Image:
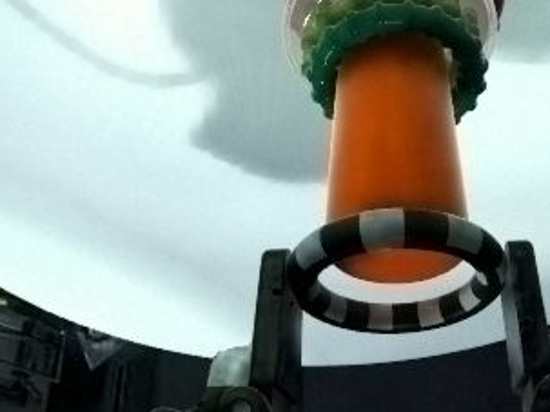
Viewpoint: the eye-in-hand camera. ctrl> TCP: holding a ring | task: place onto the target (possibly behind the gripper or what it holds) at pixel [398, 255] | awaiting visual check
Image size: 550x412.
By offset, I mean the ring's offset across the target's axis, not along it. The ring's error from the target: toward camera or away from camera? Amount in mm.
Away from camera, 2.9 mm.
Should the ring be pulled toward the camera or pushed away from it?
pulled
